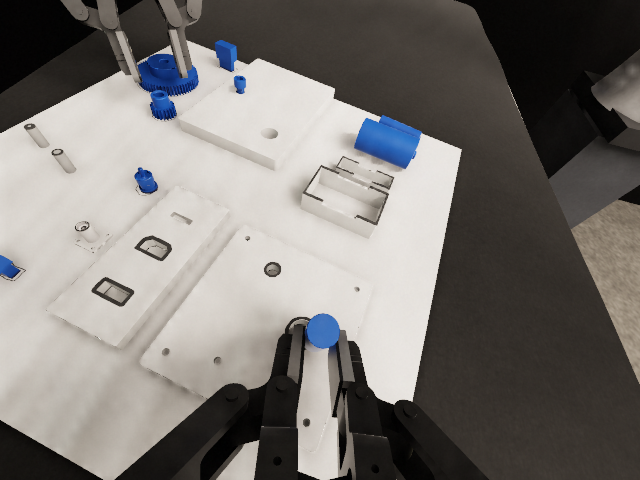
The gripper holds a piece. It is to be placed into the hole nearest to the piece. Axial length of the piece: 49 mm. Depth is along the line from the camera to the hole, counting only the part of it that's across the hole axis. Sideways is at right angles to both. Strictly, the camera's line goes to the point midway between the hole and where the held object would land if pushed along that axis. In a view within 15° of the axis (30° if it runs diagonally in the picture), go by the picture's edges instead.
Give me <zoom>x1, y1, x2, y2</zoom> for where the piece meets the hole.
<zoom>260, 290, 360, 390</zoom>
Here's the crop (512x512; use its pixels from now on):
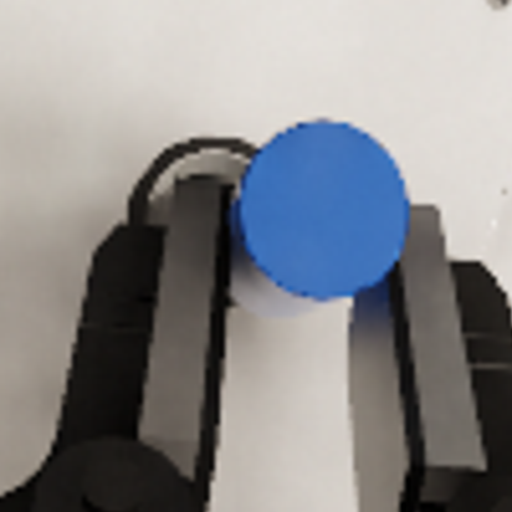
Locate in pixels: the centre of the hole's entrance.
[216, 219]
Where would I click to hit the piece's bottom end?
[279, 249]
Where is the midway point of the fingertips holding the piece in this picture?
[293, 305]
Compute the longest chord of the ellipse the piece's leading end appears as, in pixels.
137 px
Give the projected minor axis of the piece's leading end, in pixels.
129 px
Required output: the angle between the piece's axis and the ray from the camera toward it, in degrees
6 deg
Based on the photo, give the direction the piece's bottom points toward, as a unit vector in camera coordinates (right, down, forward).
[-0.10, 0.40, 0.91]
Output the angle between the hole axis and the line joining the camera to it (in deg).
16 deg
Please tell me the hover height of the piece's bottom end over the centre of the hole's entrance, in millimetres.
3.4 mm
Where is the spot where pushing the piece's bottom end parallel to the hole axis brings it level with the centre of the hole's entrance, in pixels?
[275, 256]
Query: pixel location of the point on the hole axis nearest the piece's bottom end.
[219, 211]
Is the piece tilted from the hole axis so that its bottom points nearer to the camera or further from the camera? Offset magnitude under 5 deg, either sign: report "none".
Further
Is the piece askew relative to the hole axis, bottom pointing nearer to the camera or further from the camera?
Further
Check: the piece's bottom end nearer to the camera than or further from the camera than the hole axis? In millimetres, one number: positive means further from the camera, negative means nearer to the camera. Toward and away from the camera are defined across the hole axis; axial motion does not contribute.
-0.7
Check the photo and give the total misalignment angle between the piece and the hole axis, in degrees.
10 deg
